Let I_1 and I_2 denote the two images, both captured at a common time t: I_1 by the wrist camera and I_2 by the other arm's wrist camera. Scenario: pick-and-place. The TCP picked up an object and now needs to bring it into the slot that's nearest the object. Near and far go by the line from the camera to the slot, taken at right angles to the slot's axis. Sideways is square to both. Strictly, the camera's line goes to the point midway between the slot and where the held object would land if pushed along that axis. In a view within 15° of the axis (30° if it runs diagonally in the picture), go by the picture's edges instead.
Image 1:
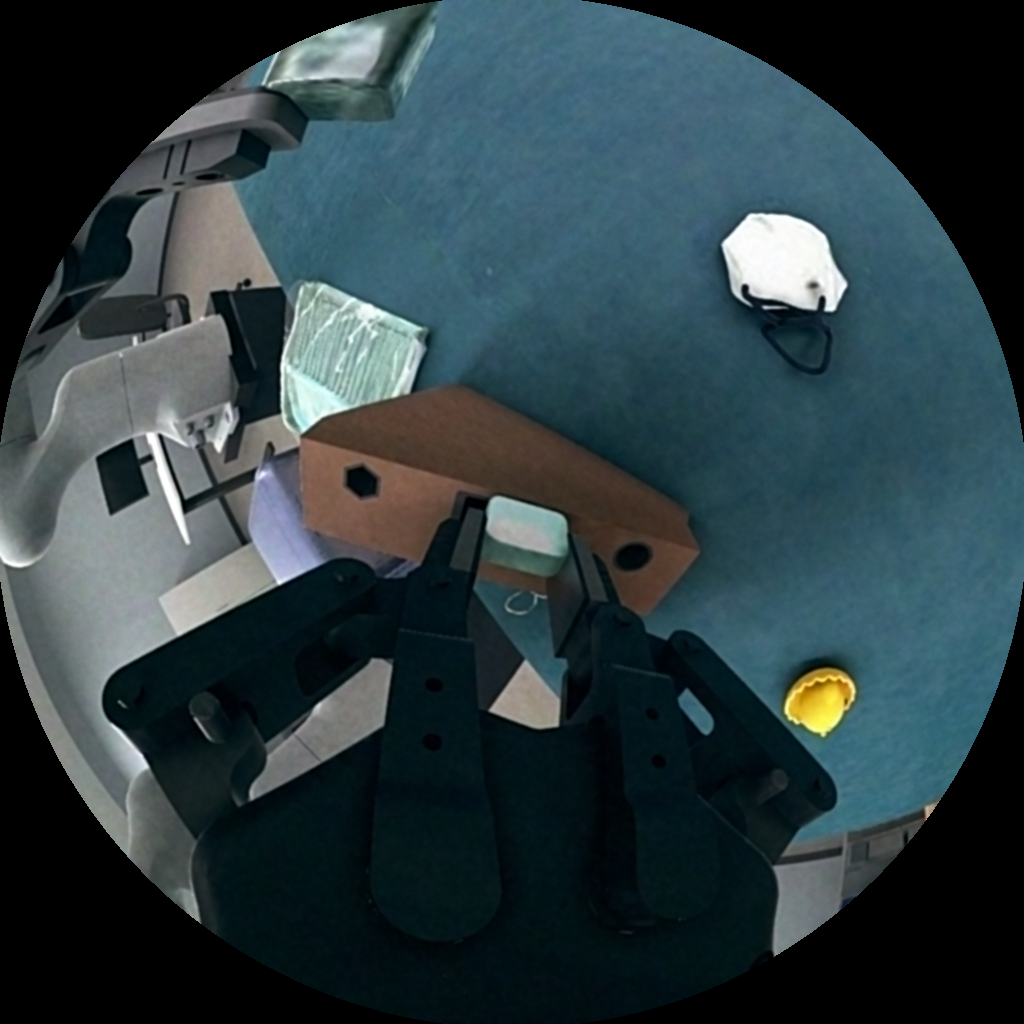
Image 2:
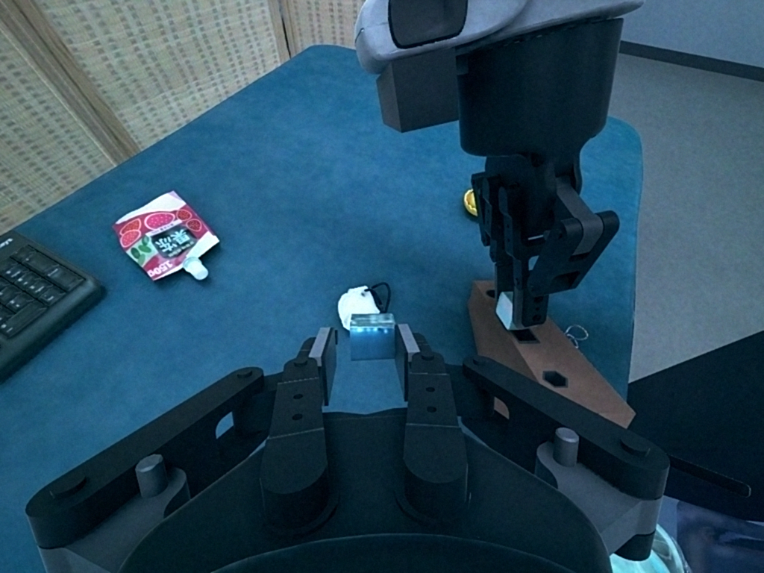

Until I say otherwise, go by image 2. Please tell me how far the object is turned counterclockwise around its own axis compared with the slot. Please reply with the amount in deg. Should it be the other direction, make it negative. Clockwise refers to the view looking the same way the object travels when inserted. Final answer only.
1.1
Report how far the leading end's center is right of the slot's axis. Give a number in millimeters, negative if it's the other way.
-9.8
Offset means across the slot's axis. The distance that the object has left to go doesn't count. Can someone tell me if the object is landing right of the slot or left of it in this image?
It's landing left of it.
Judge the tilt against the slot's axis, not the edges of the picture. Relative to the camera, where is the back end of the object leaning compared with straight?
Toward the camera
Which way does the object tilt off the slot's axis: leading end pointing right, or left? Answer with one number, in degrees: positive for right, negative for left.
-0.4
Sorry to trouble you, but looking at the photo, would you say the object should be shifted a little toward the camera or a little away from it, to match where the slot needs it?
toward
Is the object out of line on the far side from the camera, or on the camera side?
On the far side from the camera, 0.9 mm.
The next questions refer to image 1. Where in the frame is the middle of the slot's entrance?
[503, 522]
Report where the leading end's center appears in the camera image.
[525, 515]
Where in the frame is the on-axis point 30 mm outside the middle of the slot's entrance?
[496, 584]
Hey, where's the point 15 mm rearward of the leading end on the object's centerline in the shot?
[523, 544]
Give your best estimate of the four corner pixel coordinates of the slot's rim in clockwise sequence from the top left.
[466, 495], [550, 519], [537, 546], [457, 525]
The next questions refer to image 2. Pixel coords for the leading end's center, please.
[507, 320]
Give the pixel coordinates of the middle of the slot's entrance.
[519, 328]
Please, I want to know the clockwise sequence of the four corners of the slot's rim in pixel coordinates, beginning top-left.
[503, 317], [519, 316], [536, 340], [518, 340]
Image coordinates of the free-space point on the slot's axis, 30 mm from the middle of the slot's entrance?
[528, 296]
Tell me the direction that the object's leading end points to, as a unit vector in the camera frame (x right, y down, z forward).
[0.00, 0.86, 0.52]
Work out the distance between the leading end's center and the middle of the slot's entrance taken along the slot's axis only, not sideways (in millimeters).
3.6
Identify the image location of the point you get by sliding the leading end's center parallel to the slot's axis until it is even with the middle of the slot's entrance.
[506, 324]
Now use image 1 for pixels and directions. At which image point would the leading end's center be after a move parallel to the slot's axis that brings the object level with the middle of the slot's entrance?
[525, 509]
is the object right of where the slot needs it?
yes
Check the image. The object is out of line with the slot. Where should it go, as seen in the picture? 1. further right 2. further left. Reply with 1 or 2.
2
